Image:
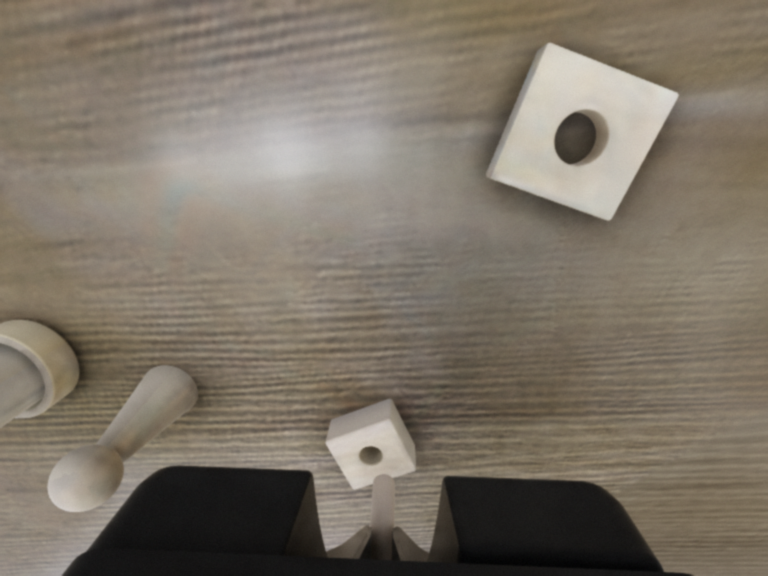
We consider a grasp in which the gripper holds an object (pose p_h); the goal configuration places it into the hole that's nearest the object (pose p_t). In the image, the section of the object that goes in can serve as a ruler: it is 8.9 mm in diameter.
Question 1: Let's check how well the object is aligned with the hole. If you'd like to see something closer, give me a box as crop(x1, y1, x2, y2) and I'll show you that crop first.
crop(320, 410, 460, 550)
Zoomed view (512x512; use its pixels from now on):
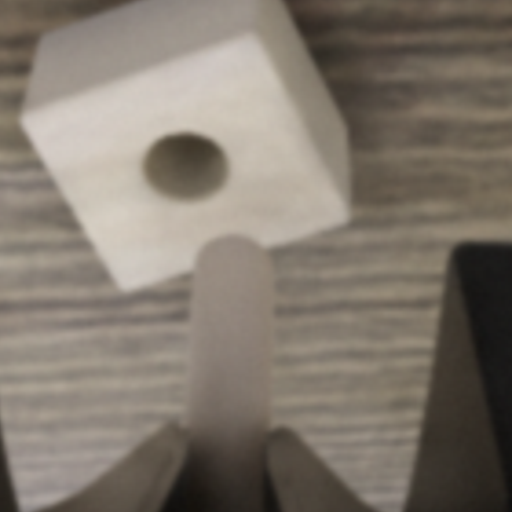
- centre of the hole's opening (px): [186, 170]
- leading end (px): [233, 262]
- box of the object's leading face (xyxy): [194, 232, 273, 292]
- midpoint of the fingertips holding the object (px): [222, 466]
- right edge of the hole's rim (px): [228, 173]
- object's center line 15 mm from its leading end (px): [228, 381]
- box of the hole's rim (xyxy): [144, 136, 228, 203]
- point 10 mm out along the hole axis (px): [180, 237]
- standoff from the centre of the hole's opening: 8 mm
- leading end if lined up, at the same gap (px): [181, 223]
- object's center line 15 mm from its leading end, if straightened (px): [228, 379]
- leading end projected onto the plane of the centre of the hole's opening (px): [236, 208]
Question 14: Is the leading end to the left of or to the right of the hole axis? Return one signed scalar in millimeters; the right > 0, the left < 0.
+6
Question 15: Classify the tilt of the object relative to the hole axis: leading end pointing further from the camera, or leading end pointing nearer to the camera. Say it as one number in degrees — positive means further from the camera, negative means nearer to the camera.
-1
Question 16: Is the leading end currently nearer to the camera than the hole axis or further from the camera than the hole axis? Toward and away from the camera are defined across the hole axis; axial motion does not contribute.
further
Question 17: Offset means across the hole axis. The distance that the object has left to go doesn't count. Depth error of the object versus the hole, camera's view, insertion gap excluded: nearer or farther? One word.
farther
